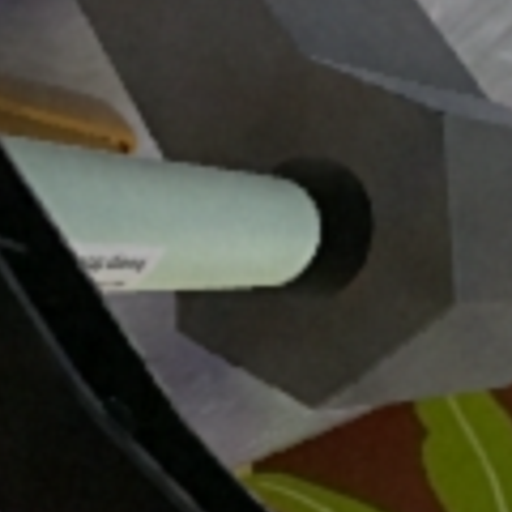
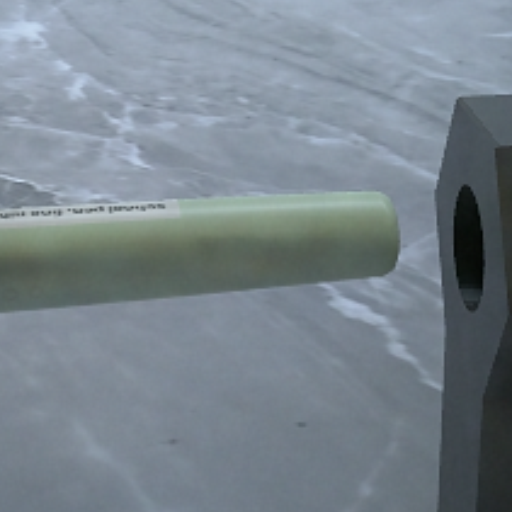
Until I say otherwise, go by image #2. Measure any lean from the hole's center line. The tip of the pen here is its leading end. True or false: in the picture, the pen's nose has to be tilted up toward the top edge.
False
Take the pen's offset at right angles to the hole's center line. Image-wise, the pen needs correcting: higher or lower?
Lower
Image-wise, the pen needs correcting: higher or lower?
Lower
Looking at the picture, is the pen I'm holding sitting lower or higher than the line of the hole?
higher
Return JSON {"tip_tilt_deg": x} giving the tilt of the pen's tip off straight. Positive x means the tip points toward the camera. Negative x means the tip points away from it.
{"tip_tilt_deg": -2}
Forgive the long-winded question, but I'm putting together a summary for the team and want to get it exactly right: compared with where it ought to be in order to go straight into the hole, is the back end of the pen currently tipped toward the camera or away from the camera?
Toward
